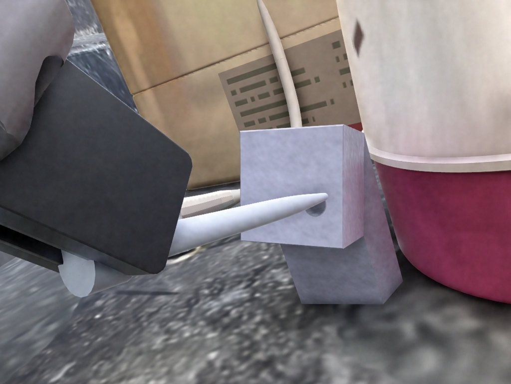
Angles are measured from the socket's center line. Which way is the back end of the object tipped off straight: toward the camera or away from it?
The back end is tipped away from the camera.

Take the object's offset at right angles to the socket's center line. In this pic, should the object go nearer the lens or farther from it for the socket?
Farther

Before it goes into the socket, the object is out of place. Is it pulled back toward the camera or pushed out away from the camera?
Pulled back

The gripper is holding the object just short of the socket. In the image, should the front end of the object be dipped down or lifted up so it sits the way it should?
down

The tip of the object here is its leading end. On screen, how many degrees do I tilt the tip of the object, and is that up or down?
2°, down

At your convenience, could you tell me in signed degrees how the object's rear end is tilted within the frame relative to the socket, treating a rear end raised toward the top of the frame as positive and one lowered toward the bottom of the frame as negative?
-2°

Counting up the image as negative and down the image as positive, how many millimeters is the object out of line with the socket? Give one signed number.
-2 mm

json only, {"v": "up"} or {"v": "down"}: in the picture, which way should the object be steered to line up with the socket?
{"v": "down"}
